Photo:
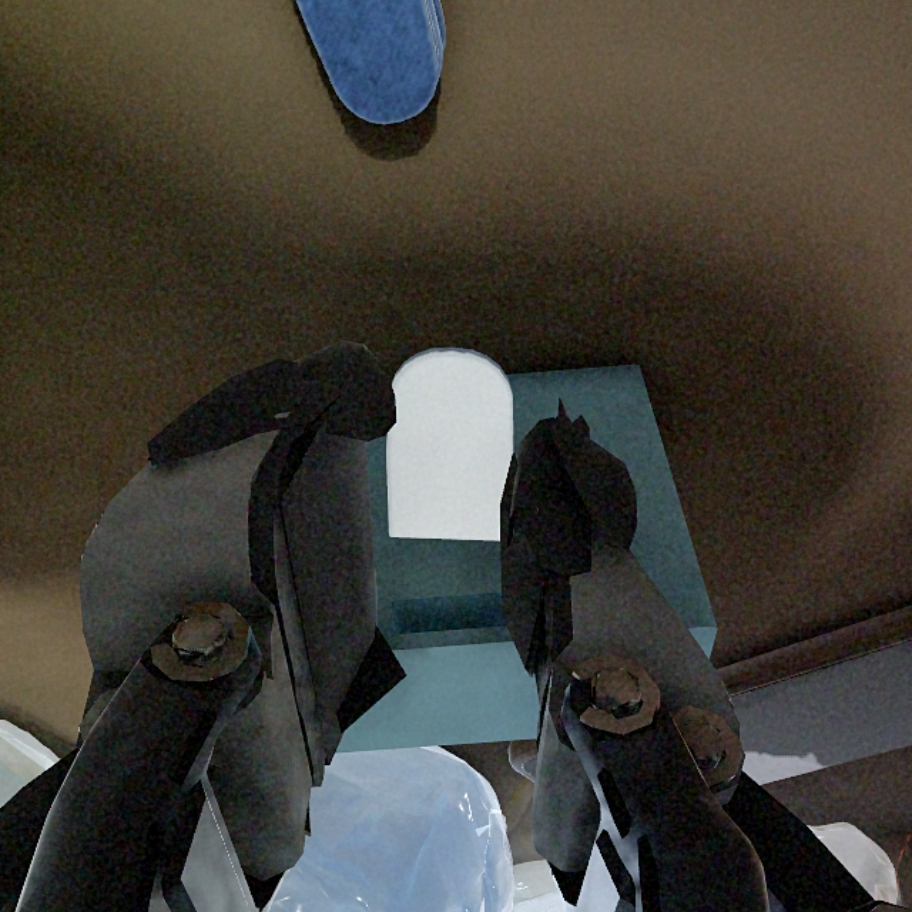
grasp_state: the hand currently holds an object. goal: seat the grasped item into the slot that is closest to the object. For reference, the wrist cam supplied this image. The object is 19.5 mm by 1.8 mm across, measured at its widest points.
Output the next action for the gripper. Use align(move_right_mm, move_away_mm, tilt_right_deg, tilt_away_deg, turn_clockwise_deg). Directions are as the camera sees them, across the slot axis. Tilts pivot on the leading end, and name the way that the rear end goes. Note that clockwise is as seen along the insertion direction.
align(0.4, 0.3, -5, -4, -4)
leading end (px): (448, 535)
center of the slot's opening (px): (459, 612)
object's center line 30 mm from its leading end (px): (451, 390)
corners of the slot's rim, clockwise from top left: (391, 600), (525, 590), (529, 624), (391, 634)
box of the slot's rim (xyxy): [391, 590, 529, 634]
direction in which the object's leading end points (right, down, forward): [-0.02, 0.75, 0.66]
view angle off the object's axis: 43°
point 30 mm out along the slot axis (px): (446, 505)
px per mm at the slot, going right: 5.4
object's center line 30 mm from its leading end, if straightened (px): (432, 401)
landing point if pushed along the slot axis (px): (457, 613)
